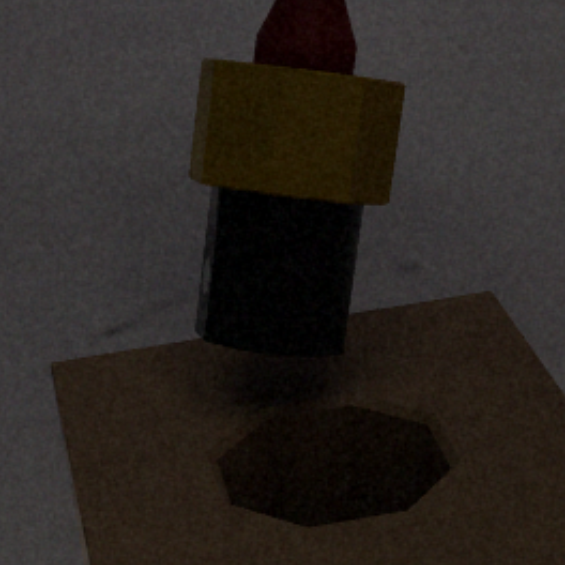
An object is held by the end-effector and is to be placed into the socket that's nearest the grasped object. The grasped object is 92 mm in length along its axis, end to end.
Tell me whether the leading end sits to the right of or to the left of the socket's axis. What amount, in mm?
6.1 mm left
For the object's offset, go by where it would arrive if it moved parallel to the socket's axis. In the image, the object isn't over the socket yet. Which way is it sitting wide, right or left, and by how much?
Left, 6.1 mm
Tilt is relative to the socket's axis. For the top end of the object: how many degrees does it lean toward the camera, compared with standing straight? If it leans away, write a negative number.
-19°
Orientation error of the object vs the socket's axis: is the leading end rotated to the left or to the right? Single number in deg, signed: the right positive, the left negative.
-12
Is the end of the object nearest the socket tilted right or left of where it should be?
left
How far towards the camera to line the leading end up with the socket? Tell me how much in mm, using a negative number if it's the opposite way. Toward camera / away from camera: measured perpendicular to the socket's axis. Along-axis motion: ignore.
14.9
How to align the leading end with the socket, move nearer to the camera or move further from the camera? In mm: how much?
14.9 mm nearer
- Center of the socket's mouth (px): (331, 456)
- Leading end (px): (268, 344)
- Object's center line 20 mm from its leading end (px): (290, 164)
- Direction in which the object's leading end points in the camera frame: [-0.12, 0.95, 0.28]
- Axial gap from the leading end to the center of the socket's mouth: 6.5 mm
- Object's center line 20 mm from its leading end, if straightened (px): (253, 177)
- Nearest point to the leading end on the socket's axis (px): (328, 404)
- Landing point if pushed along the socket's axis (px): (272, 394)
